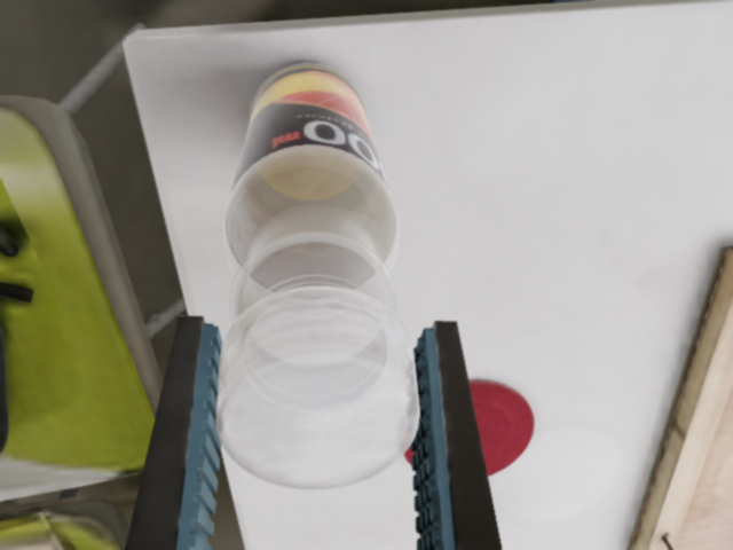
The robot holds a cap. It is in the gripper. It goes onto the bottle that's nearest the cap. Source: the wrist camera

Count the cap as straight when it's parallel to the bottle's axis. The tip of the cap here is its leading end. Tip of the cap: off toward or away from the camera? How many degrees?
Toward, 5°
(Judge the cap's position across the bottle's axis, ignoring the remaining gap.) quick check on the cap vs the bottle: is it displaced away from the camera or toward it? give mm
away from the camera, 0.6 mm
